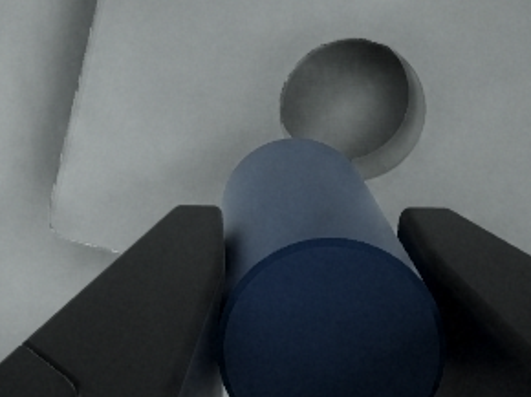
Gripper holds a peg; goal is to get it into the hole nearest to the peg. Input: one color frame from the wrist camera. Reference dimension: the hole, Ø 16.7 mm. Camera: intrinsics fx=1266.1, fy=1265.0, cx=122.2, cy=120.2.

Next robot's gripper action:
Move the peg 7.0 mm right and 9.2 mm up in the image. Then push it straight in.
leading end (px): (295, 210)
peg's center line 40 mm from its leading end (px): (320, 310)
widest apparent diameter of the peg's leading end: 148 px
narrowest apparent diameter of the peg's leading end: 144 px
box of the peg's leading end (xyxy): [221, 137, 369, 281]
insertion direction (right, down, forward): [0.09, -0.15, 0.98]
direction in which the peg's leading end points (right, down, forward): [0.09, -0.13, 0.99]
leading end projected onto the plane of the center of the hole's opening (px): (290, 186)
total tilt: 2 deg
